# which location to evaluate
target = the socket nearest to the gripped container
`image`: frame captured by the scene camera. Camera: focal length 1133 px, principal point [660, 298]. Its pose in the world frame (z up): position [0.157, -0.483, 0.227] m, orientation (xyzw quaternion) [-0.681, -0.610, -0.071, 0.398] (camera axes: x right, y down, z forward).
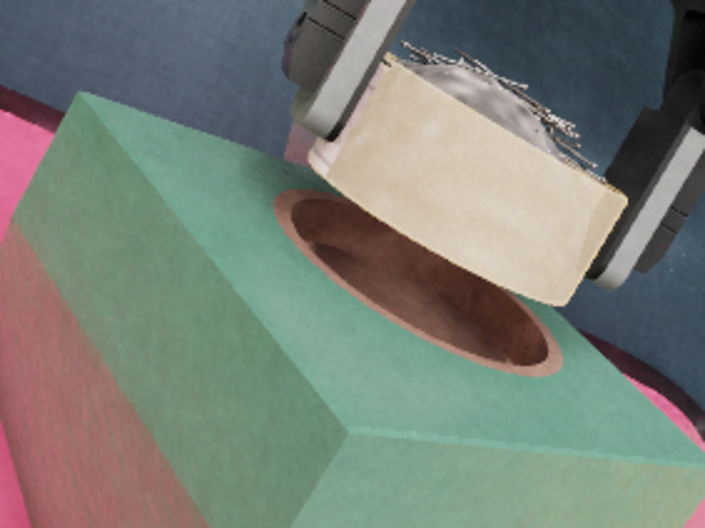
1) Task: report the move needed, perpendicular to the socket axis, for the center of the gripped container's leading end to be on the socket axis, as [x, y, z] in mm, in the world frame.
[-2.2, 5.3, -3.1]

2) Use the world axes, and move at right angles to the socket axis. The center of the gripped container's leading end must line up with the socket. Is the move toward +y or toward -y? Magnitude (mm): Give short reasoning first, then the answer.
Move to the right ≈ 2.5 mm, along [0.59, 0.80, 0.12]
Move further from the camera ≈ 6.0 mm, along [-0.62, 0.55, -0.56]
y: 2.5 × 0.8 + 6.0 × 0.55 = 5.3 mm
=> 5.3 mm +y

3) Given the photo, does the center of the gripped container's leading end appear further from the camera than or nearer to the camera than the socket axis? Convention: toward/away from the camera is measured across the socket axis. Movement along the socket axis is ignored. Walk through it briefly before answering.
Leading end at [440, 230], socket at [425, 279]
Gap along the axis ≈ 12.1 mm
Pushed straight in, it lands at [409, 280]
Its miss has a component of 8.3 px nearer to the camera
Scale that way ≈ 1.4 px/mm
Offset = 8.3 / 1.4 = 5.9 mm
=> nearer

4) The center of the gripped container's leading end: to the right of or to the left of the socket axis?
left

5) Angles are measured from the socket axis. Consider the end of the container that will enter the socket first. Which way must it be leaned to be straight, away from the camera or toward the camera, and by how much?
Away from the camera, 6°

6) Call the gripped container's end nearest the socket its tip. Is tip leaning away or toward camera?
toward

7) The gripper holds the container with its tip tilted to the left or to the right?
The tip is tilted to the right.
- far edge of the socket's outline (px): [443, 248]
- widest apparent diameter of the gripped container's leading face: 297 px
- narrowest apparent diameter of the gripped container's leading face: 40 px
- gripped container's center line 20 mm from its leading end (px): [490, 144]
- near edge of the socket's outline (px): [401, 319]
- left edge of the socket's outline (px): [295, 202]
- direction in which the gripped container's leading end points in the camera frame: [-0.52, 0.85, 0.09]
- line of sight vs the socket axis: 74 degrees
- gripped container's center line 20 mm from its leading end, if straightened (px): [492, 147]
